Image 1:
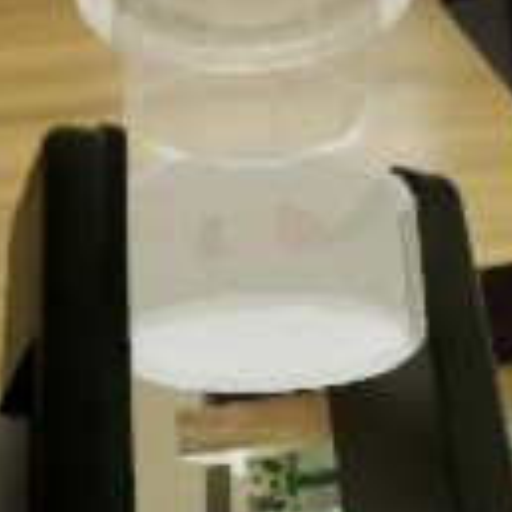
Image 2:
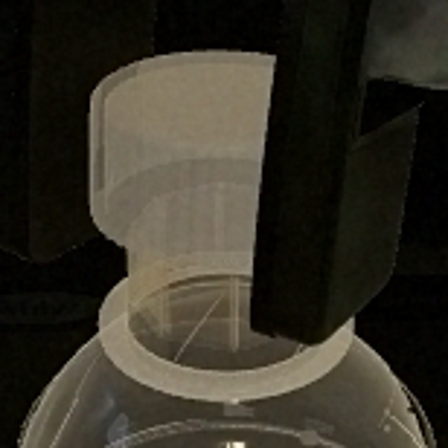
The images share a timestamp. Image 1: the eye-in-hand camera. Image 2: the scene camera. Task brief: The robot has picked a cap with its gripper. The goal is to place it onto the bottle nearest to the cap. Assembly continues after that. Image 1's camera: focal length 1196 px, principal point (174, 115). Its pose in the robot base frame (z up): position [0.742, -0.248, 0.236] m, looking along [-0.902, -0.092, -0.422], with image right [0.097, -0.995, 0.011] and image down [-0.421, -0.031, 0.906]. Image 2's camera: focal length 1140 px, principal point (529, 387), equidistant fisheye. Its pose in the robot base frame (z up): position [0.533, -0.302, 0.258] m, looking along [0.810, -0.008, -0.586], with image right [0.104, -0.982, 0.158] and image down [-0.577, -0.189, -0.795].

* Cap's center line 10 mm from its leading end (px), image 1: (260, 316)
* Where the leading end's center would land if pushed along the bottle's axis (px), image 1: (252, 146)
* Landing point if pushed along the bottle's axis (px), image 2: (219, 255)
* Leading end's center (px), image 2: (220, 204)
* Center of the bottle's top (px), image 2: (226, 227)

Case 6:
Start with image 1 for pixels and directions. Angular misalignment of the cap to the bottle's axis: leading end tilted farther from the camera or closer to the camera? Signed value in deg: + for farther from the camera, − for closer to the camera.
2.0
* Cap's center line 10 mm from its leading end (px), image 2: (224, 121)
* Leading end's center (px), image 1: (255, 211)

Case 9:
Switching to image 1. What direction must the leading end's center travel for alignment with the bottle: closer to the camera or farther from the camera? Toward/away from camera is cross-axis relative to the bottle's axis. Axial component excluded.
Closer

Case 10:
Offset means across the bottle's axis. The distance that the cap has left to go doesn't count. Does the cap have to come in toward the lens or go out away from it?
in
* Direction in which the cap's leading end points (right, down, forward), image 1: [-0.01, -0.89, 0.45]
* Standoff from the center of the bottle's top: 6.6 mm
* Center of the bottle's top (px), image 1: (248, 117)
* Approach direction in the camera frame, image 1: [-0.01, -0.91, 0.42]
